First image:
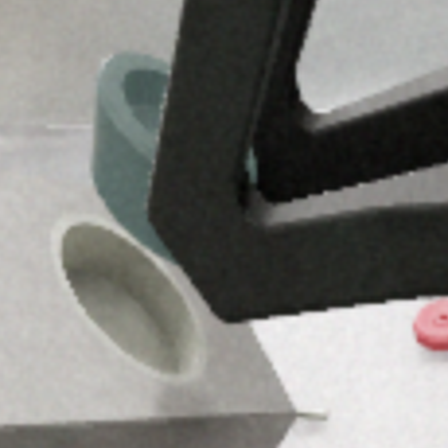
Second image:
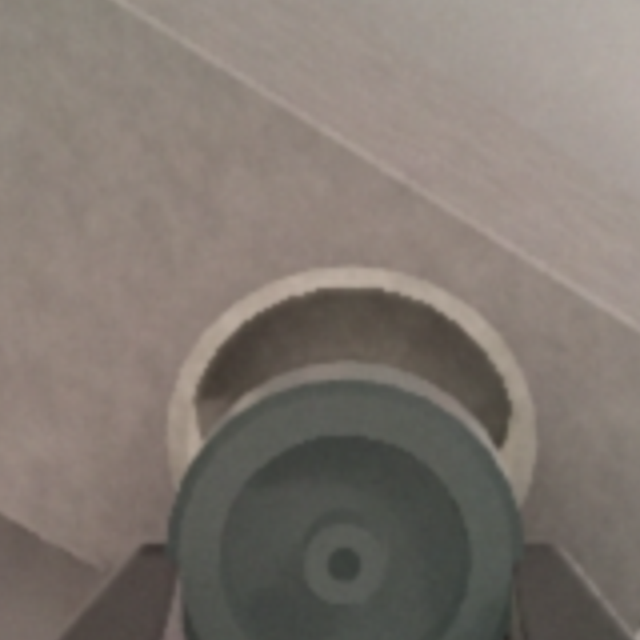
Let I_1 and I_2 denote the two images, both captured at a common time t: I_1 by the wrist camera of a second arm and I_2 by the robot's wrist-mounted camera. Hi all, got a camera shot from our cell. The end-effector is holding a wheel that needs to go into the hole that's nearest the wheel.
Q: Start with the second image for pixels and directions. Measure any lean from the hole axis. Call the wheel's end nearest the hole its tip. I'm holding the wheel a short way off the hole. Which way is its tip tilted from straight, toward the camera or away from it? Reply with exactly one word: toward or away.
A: away
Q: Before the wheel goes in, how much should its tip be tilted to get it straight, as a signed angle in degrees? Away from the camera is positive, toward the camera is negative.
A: -15°
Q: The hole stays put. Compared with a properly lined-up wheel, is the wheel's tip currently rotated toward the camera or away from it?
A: The tip is rotated 15° away from the camera.
